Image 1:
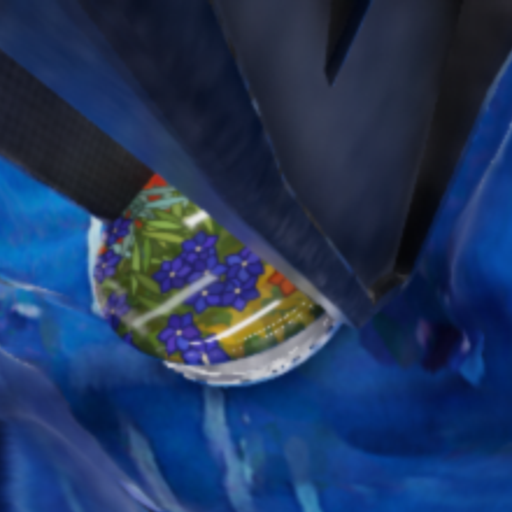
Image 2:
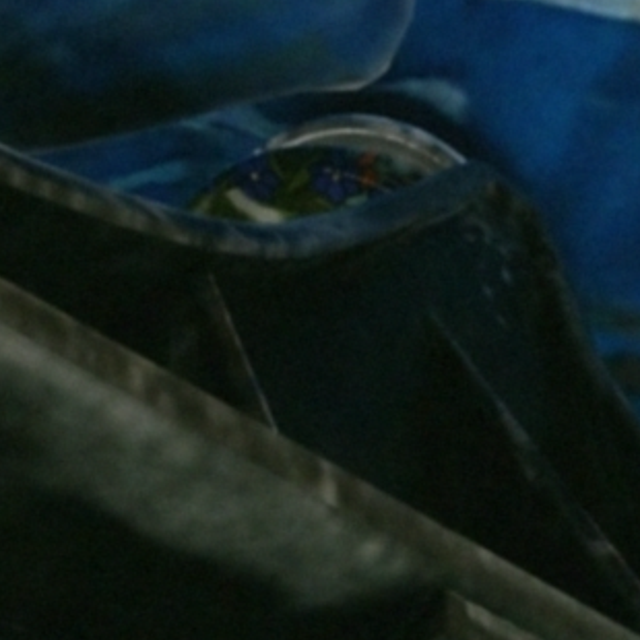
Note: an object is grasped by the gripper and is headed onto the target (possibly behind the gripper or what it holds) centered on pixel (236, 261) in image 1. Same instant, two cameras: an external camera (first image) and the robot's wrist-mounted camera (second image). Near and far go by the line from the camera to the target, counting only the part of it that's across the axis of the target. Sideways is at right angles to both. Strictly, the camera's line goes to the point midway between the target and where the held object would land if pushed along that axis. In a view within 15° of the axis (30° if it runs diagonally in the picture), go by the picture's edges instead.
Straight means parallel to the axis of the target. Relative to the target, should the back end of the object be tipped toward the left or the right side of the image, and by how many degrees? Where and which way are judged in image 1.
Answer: Toward the left side, 14 degrees
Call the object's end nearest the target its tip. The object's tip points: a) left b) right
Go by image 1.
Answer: a
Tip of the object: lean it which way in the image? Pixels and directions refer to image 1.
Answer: Right
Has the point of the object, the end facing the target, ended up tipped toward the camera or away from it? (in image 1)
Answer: Toward the camera
